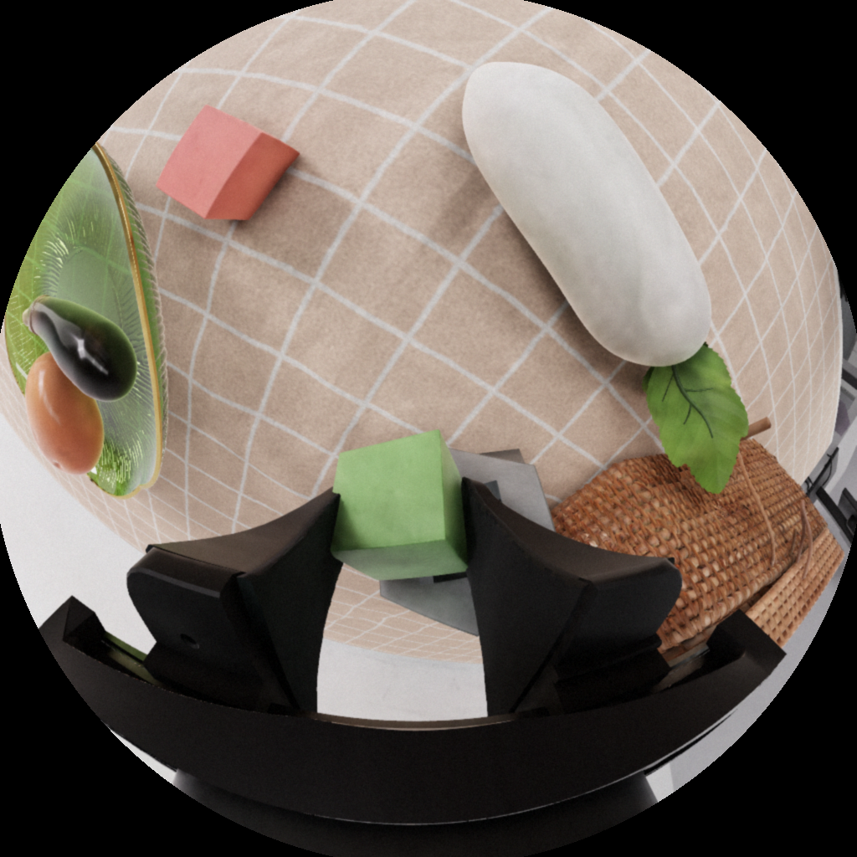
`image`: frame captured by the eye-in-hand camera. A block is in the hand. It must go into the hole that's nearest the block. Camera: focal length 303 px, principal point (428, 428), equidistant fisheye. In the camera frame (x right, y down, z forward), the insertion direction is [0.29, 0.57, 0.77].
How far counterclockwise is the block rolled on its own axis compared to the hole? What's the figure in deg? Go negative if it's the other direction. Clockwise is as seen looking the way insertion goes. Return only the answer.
-3
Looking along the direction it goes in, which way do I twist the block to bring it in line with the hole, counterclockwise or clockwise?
Twist it 3° counterclockwise.
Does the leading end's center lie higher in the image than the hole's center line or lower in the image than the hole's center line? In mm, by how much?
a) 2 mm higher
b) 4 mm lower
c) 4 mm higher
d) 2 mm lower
d
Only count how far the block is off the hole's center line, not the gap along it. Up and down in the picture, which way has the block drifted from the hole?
Down
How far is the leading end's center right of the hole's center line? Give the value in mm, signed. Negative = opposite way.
-12
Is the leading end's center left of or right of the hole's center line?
left
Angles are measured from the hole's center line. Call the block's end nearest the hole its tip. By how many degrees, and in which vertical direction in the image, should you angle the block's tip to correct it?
4° up
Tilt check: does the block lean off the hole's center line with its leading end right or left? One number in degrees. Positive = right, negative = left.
1
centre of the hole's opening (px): (460, 532)
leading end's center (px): (422, 532)
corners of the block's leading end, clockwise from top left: (381, 500), (464, 484), (474, 571), (377, 581)
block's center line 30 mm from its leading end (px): (387, 496)
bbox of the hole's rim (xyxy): [411, 479, 517, 585]
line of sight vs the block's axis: 28°
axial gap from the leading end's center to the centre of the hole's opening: 9 mm
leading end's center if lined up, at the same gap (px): (455, 525)
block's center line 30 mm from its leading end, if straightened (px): (389, 503)
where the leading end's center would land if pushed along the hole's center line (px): (429, 539)
